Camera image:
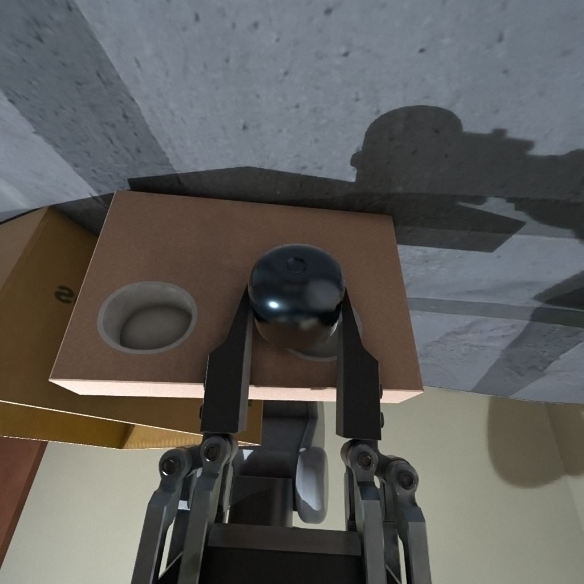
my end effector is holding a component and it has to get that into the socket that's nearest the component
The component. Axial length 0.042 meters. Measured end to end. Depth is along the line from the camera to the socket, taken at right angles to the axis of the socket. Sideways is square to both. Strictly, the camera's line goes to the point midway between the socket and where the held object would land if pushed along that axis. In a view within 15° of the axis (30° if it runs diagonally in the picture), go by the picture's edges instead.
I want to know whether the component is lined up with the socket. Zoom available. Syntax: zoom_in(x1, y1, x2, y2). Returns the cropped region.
zoom_in(200, 190, 400, 390)
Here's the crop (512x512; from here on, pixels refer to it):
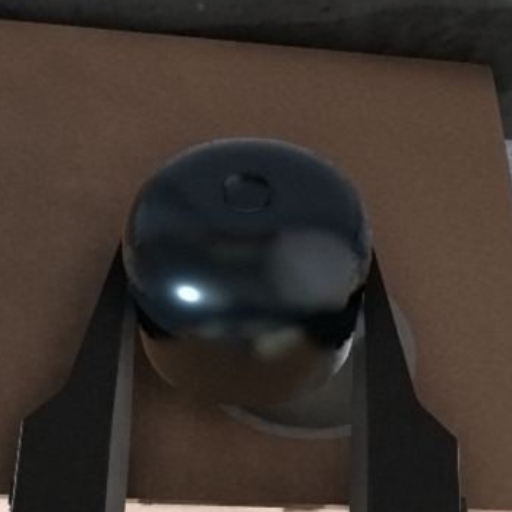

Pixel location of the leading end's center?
[247, 323]

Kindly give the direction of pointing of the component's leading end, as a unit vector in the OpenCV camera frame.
[0.01, 0.49, 0.87]

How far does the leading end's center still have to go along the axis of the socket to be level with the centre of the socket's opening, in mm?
8 mm

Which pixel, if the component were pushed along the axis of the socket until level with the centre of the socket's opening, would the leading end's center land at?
[241, 339]
